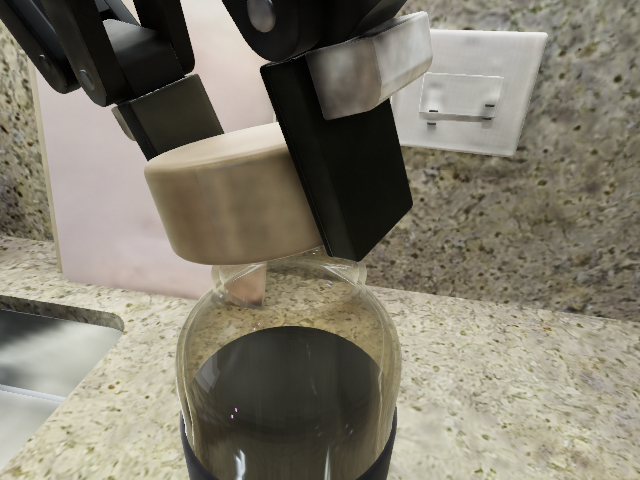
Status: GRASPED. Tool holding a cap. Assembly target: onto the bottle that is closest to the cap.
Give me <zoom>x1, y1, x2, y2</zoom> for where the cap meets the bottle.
<zoom>120, 60, 460, 400</zoom>
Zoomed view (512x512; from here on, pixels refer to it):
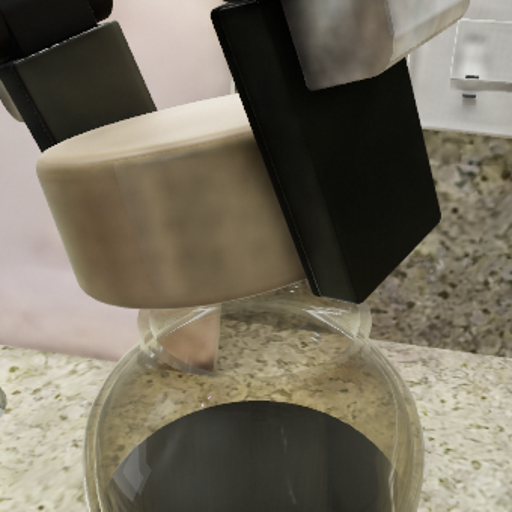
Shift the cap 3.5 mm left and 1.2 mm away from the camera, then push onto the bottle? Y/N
No. That move goes the wrong way. Tilt the cap's upper end 12.4° right and 7.3° toward the camera, pivoting on its bottom. Move the cap 3.5 mm right and 1.2 mm away from the camera. Then push it straight on.
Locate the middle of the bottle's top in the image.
(256, 310)
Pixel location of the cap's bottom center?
(235, 243)
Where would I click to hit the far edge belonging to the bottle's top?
(254, 256)
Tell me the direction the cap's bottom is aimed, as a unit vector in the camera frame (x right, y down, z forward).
[0.19, 0.91, 0.38]
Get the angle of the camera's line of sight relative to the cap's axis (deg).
71.6
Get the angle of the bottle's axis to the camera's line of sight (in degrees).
57.2
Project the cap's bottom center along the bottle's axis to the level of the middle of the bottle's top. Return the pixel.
(236, 314)
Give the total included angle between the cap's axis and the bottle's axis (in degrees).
14.4
